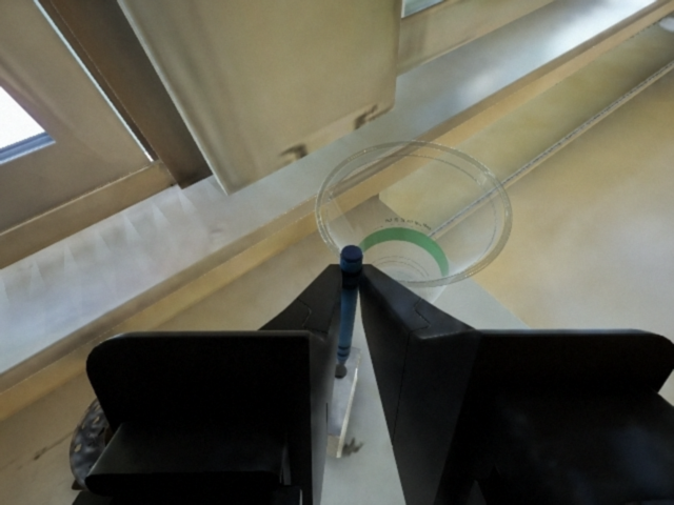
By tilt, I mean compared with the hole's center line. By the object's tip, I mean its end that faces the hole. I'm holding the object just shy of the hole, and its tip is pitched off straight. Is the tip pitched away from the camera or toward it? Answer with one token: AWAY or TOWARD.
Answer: AWAY
